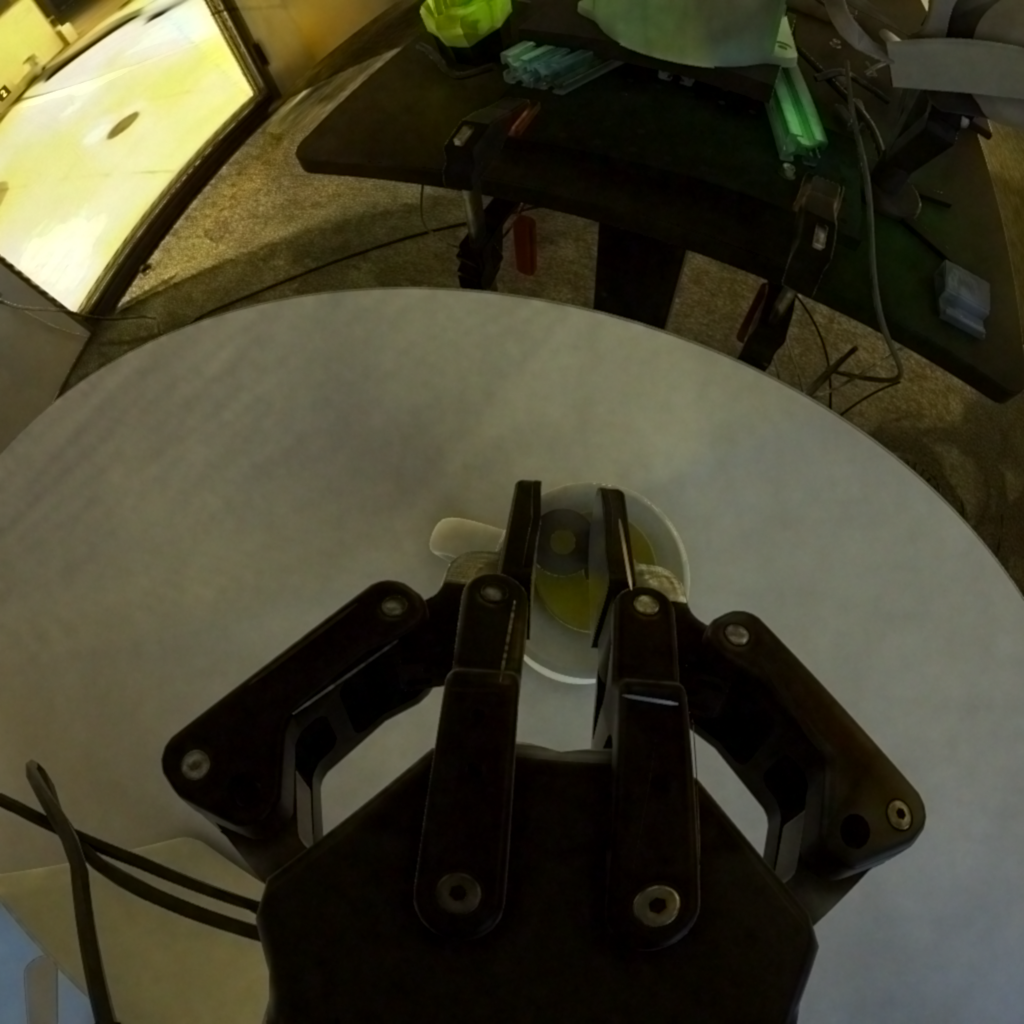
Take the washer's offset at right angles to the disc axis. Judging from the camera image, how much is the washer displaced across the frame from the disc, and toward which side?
9.8 mm toward the left
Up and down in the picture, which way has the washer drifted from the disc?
Up
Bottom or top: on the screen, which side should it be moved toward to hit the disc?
bottom
